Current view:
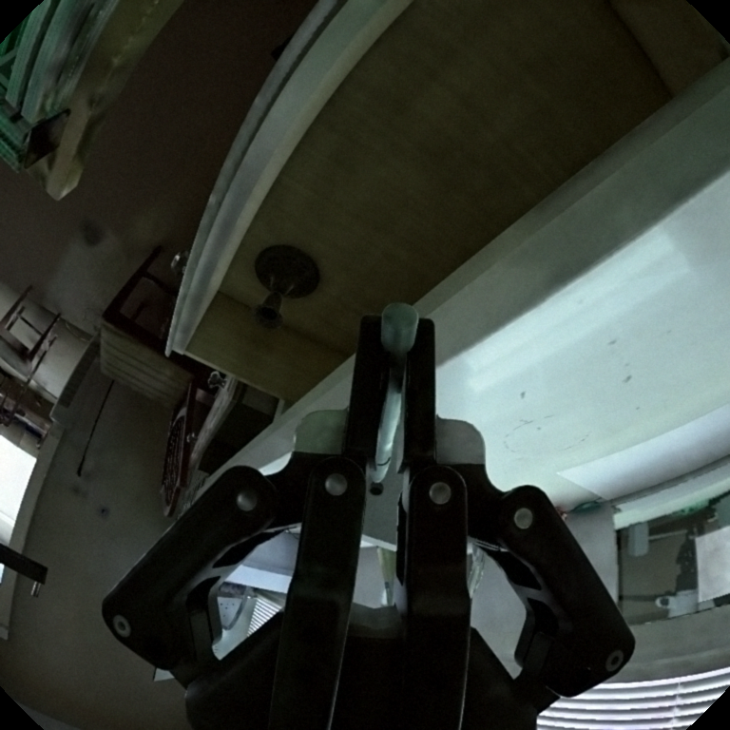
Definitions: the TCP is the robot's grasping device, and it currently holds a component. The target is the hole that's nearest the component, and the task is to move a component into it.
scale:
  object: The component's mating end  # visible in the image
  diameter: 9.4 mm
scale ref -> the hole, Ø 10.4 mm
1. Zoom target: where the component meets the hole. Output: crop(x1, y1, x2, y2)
crop(330, 440, 430, 540)
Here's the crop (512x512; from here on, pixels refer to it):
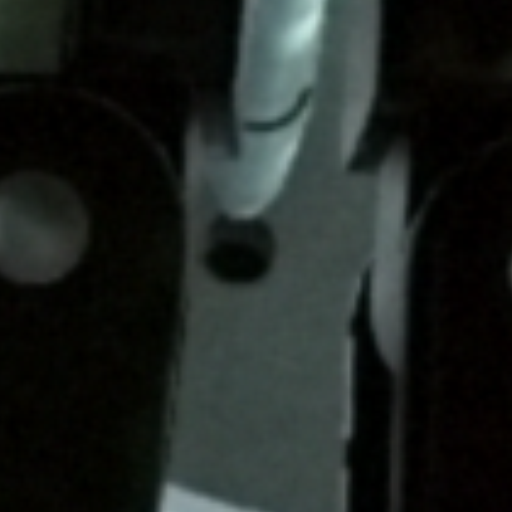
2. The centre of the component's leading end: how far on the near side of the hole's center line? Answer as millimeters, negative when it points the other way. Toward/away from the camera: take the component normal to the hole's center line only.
-2.8
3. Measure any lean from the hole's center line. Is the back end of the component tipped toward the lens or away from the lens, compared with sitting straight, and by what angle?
Toward the lens, 4°
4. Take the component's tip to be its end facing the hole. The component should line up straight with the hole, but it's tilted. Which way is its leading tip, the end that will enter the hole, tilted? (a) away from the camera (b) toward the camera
a
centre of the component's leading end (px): x=242, y=194
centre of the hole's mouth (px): x=238, y=247
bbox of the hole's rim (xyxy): [199, 211, 277, 284]
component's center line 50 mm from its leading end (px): x=259, y=84
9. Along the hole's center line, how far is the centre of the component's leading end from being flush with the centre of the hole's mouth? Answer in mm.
Can't tell exactly at this size: about 5 to 30 mm. A closer look would settle it.
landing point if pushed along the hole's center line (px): x=236, y=227
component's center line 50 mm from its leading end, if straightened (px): x=266, y=49
